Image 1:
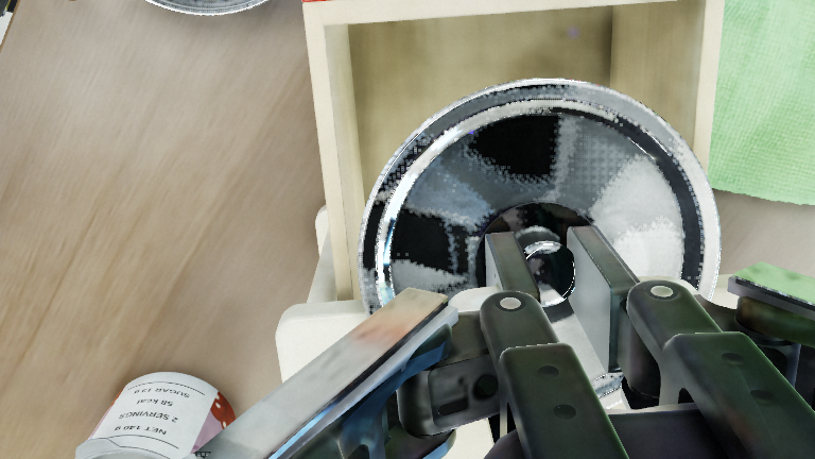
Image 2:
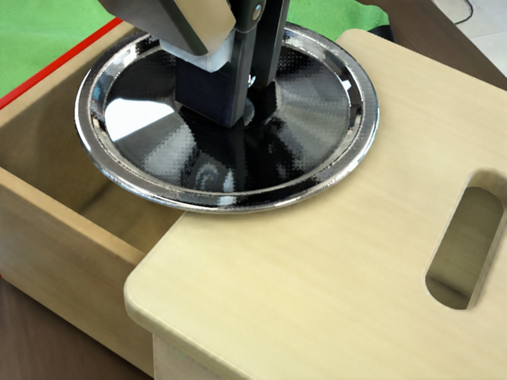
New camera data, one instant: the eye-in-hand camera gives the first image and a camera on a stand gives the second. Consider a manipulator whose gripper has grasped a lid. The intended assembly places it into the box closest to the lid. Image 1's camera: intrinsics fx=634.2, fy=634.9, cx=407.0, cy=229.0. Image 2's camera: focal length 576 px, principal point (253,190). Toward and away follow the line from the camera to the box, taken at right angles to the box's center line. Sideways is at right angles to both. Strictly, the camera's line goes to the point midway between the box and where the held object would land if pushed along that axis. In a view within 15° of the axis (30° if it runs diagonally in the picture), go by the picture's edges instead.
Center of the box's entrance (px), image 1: (515,210)
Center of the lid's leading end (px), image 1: (536,261)
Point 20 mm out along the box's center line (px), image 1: (528,235)
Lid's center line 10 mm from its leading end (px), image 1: (543,272)
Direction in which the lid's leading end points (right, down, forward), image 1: [0.00, -0.25, 0.97]
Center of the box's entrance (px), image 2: (199,134)
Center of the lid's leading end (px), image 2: (227,102)
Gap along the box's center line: 18.6 mm
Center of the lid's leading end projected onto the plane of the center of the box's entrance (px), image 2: (223,141)
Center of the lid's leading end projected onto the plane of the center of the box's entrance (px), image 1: (523,236)

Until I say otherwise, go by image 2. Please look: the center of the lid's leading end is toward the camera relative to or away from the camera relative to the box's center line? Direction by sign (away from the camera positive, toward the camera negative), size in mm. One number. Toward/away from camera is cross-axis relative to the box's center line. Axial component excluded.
-2.1

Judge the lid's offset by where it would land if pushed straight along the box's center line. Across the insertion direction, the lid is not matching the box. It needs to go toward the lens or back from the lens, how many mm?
Back from the lens, 2.1 mm.

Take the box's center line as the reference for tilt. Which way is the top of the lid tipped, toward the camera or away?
away

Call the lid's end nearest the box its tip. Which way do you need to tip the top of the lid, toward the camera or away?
toward

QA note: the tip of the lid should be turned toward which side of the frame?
Left

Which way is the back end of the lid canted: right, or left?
It's canted left.

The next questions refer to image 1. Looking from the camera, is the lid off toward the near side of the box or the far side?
Far side

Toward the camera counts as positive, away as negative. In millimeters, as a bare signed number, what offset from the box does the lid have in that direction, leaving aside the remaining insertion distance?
-8.7
